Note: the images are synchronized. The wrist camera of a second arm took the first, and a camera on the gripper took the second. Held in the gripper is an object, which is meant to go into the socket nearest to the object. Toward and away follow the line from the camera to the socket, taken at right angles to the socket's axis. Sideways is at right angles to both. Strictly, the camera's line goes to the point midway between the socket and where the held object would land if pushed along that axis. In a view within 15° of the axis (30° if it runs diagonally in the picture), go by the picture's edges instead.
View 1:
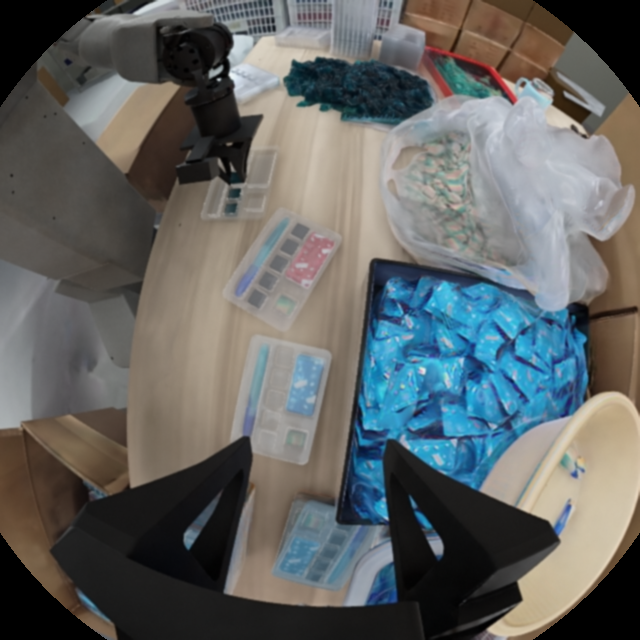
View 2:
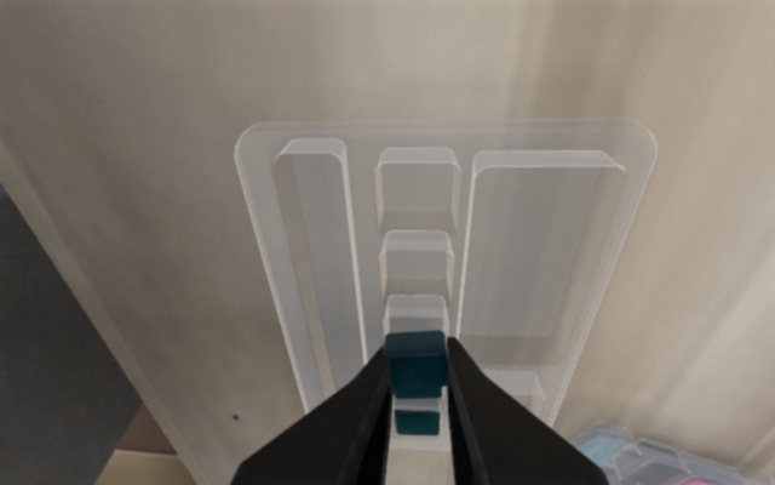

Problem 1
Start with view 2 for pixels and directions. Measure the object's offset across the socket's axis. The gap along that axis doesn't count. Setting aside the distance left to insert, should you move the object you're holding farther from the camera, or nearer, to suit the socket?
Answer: Nearer
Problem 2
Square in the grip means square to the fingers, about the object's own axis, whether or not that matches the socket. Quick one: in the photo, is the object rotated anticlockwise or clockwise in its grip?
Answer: It's rotated anticlockwise in its grip.
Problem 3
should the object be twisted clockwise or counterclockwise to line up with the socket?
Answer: clockwise
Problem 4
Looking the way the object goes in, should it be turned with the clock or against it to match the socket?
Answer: With it
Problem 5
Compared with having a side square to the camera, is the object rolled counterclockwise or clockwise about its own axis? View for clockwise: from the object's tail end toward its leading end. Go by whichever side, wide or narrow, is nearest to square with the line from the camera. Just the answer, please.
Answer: counterclockwise
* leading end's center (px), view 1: (237, 179)
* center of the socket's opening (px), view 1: (238, 178)
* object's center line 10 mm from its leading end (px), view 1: (236, 175)
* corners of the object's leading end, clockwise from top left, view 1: (232, 175), (244, 173), (243, 183), (231, 184)
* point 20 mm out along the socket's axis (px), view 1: (234, 170)
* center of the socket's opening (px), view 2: (415, 340)
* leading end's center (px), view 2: (417, 347)
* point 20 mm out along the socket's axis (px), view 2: (415, 392)
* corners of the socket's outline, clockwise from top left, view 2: (382, 316), (450, 318), (446, 362), (385, 361)
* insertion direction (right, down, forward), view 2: [0.06, -0.59, 0.80]
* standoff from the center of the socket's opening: 1 mm
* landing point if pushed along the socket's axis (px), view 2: (417, 344)
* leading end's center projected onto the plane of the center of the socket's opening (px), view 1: (238, 179)
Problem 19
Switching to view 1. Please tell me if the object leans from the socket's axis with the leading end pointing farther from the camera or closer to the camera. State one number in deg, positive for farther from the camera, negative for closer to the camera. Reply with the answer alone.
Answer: 2
